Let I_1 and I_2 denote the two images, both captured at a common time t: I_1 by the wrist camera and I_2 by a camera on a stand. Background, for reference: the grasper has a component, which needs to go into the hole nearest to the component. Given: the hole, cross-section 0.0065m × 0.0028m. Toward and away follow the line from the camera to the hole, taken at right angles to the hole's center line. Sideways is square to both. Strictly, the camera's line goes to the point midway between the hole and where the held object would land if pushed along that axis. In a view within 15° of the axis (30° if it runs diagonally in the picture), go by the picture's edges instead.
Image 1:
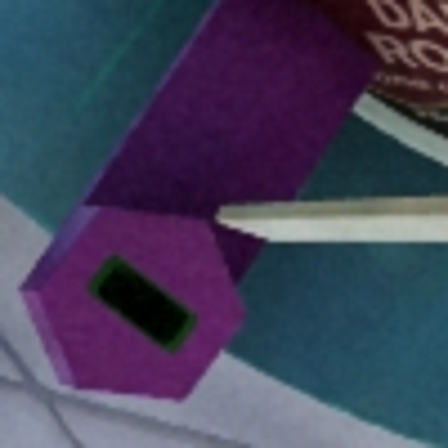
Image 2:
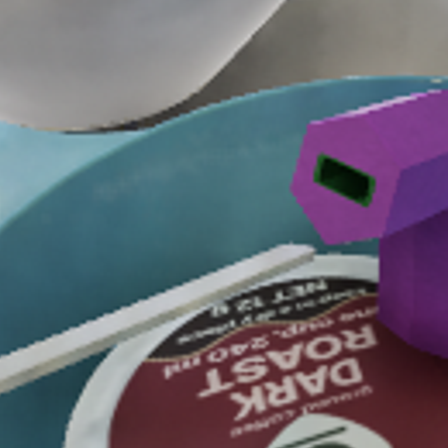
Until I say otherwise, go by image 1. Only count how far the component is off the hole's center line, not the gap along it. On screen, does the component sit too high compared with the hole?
Yes
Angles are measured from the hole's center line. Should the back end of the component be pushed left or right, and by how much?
Left, 4.8°
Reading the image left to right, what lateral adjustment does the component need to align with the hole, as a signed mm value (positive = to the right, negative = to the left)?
-7.4 mm
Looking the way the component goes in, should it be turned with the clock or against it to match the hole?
With it
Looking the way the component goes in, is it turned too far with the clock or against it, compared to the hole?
Against it
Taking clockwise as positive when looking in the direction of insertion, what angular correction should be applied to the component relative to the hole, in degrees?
18.8°
